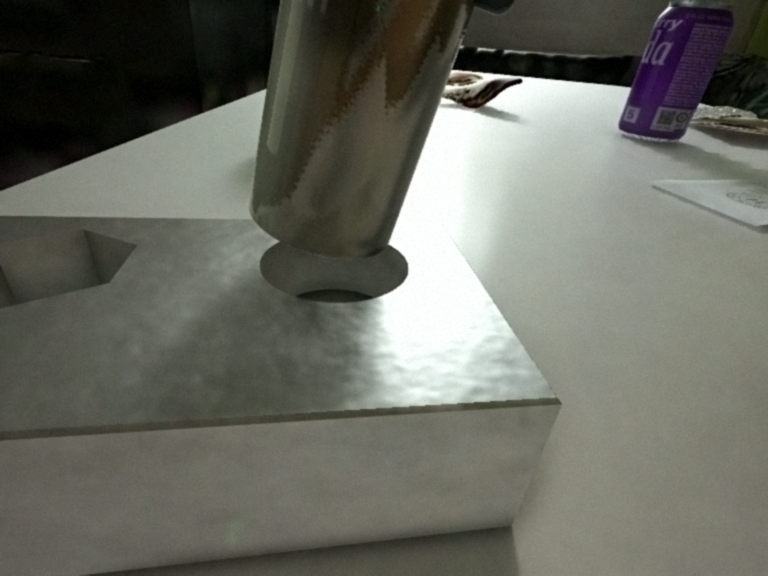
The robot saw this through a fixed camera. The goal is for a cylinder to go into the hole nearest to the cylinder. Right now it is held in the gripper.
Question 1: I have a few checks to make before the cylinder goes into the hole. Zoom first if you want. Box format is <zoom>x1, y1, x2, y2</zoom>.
<zoom>80, 0, 530, 450</zoom>
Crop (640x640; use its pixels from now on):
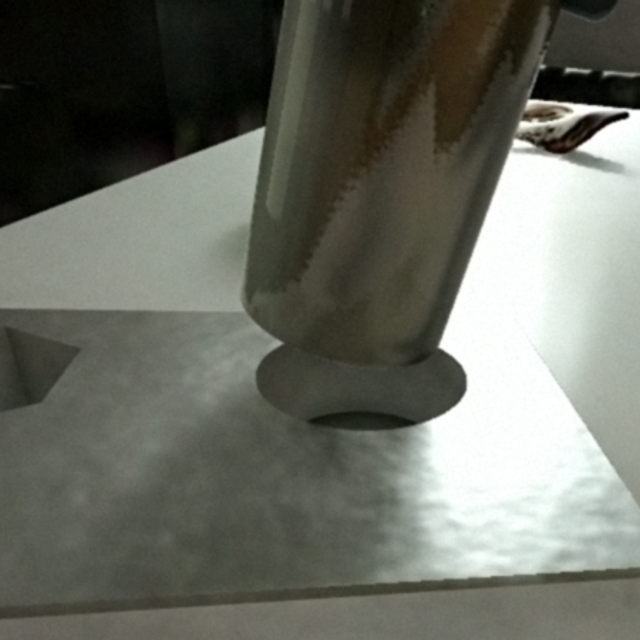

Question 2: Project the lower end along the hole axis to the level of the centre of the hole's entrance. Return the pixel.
(343, 357)

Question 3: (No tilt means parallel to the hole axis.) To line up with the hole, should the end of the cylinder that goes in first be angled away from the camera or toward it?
toward

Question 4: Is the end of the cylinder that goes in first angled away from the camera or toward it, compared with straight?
away

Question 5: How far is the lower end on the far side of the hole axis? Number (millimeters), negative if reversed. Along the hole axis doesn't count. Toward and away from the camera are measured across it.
5.1

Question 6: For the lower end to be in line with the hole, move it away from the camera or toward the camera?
toward

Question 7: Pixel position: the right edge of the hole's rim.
(466, 375)

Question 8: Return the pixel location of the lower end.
(343, 315)

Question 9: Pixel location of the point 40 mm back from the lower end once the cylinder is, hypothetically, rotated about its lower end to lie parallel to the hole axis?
(344, 19)

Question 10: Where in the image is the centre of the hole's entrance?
(363, 372)

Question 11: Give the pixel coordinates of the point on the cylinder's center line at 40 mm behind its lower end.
(416, 36)

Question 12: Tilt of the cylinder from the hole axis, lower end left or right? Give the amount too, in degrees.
left, 13°

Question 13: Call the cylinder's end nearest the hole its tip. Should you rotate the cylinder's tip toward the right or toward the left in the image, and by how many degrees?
Toward the right, 13°

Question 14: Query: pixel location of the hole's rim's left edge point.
(256, 370)

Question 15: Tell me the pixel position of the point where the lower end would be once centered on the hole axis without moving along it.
(364, 329)

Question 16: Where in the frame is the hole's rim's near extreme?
(364, 430)
